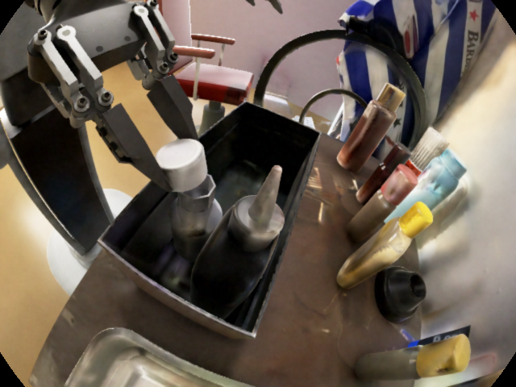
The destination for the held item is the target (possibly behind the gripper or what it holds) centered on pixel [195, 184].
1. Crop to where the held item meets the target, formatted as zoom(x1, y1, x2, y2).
zoom(130, 110, 250, 230)
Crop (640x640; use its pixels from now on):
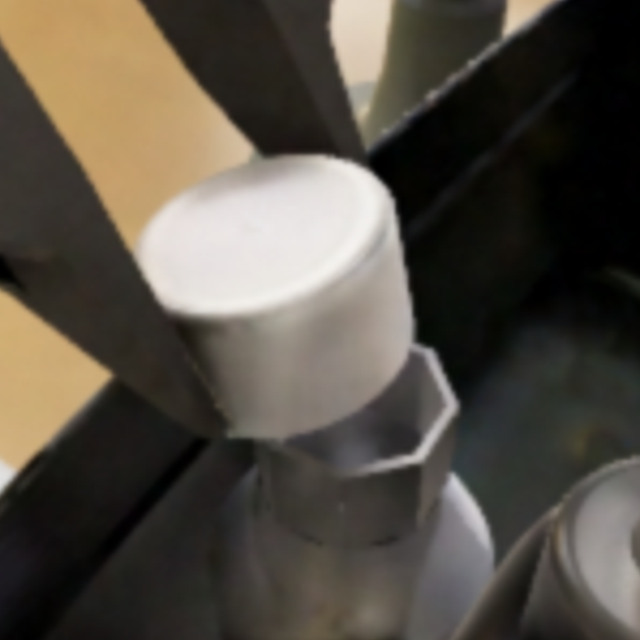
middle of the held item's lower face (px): (289, 347)
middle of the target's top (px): (352, 396)
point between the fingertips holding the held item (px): (312, 337)
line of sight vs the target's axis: 42°
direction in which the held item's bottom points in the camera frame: [0.00, 0.66, 0.75]
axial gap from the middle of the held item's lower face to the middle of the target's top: 6 mm
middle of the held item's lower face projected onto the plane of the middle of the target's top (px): (290, 381)

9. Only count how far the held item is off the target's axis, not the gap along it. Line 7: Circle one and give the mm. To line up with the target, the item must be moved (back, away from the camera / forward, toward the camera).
Forward, toward the camera, 3 mm

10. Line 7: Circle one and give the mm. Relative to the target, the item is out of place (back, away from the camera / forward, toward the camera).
Back, away from the camera, 3 mm

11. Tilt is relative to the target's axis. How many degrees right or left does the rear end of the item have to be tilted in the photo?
13° right.
